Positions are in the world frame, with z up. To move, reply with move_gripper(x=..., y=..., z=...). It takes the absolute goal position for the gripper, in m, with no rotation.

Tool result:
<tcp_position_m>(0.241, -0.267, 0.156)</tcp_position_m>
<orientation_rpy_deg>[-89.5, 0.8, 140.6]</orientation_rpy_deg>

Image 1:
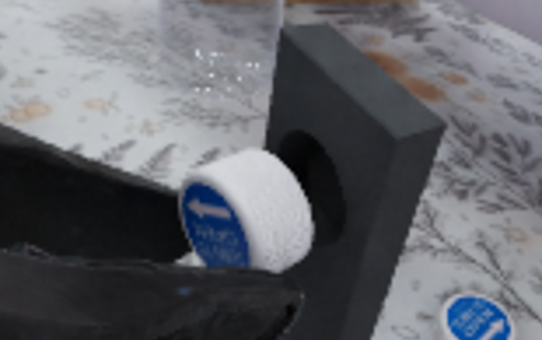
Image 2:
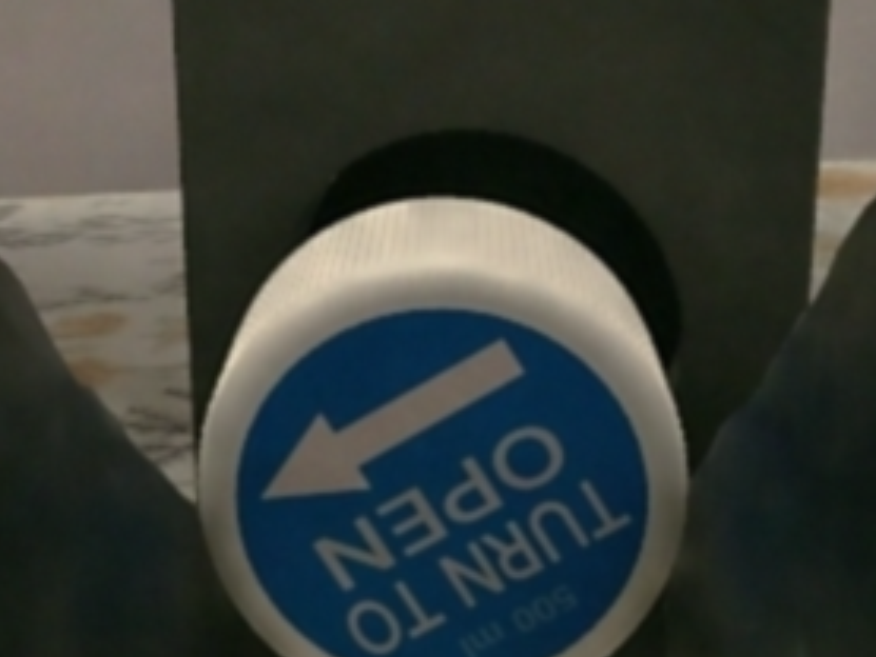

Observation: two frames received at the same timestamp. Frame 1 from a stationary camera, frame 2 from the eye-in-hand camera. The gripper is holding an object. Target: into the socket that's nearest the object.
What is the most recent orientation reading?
[-89.5, 0.8, 140.6]
